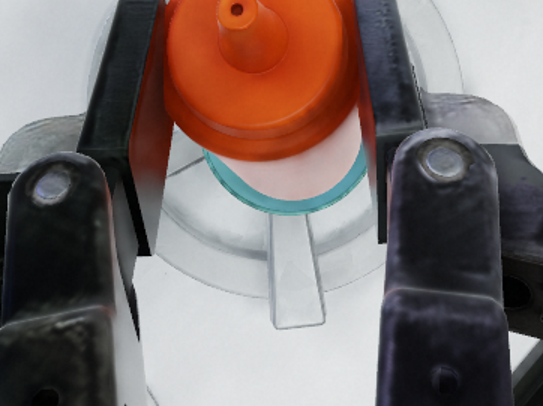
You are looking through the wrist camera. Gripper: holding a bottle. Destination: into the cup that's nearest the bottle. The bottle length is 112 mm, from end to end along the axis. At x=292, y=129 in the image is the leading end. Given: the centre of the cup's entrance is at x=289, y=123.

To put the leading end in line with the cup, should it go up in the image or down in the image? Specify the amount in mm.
Up, 0.3 mm
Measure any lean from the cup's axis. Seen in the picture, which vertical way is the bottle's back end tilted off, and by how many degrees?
Up, 14°
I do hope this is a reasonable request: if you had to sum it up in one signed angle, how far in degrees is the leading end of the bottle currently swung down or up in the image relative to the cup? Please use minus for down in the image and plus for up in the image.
-14°
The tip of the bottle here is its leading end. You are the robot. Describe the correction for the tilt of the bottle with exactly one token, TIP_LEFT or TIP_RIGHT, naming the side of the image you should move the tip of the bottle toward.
TIP_LEFT
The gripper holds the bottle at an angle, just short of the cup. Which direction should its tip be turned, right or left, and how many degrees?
Left, 7 degrees
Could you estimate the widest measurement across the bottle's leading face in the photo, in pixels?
140 px
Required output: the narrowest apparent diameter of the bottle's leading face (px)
138 px
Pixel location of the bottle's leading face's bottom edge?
x=291, y=200
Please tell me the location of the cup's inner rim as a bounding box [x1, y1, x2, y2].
[203, 36, 376, 211]
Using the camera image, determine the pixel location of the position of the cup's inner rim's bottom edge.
x=290, y=211
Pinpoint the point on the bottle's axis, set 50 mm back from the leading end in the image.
x=276, y=91
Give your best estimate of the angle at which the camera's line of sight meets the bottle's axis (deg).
9°
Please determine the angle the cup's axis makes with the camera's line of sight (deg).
6°
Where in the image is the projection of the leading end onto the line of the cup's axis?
x=292, y=128
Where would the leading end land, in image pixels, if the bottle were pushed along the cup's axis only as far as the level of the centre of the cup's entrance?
x=289, y=123
